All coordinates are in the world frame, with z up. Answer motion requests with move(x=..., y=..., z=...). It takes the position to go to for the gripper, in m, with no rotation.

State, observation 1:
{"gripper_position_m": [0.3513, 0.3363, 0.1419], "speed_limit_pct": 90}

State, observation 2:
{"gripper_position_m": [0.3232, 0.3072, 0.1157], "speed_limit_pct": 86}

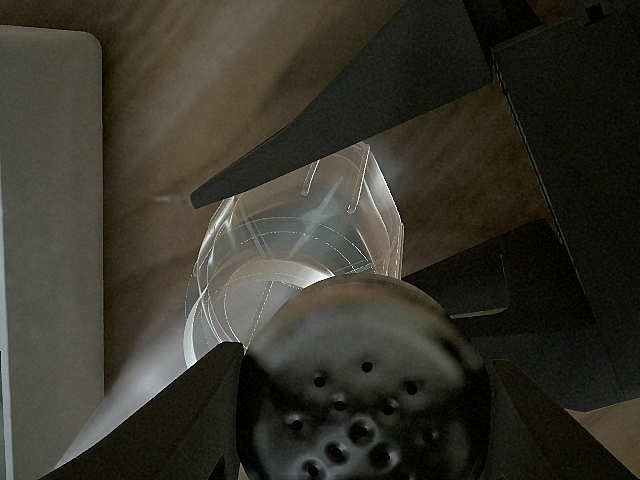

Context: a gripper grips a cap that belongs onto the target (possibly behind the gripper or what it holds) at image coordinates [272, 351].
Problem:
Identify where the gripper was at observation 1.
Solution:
[0.3513, 0.3363, 0.1419]
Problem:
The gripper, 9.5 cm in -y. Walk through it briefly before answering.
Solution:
Now at [0.3232, 0.3072, 0.1157]
Move by [0.0000, -0.0950, 0.0000]
x: 0.3232 + 0.0000 = 0.3232
y: 0.3072 - 0.0950 = 0.2122
z: 0.1157 + 0.0000 = 0.1157
Final answer: move(x=0.3232, y=0.2122, z=0.1157)
